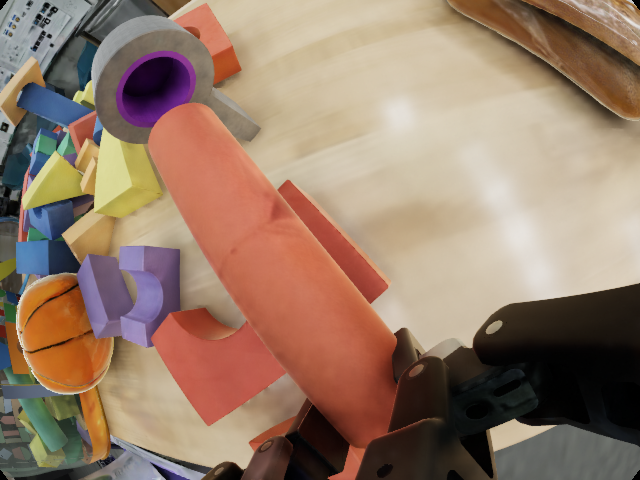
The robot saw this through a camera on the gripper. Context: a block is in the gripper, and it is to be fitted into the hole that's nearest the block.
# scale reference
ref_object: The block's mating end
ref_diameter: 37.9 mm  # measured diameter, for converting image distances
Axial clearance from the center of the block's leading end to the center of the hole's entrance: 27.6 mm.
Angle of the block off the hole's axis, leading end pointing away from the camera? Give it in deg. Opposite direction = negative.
-4

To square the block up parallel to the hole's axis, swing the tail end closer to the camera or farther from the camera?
Closer

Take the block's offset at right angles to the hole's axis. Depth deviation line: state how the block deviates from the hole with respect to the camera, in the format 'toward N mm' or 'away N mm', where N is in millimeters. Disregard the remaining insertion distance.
away 15 mm

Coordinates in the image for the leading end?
[183, 135]

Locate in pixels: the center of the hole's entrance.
[156, 90]

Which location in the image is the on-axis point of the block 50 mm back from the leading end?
[228, 206]

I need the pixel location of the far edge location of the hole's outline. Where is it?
[171, 114]

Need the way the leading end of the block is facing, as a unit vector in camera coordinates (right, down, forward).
[-0.61, -0.76, 0.21]

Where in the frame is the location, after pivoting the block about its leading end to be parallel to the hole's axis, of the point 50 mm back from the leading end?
[227, 202]

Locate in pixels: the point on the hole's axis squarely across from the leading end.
[170, 114]

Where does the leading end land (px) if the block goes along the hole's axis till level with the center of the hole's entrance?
[167, 110]

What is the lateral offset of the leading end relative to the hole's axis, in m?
0.015 m

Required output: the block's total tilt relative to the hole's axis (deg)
4°
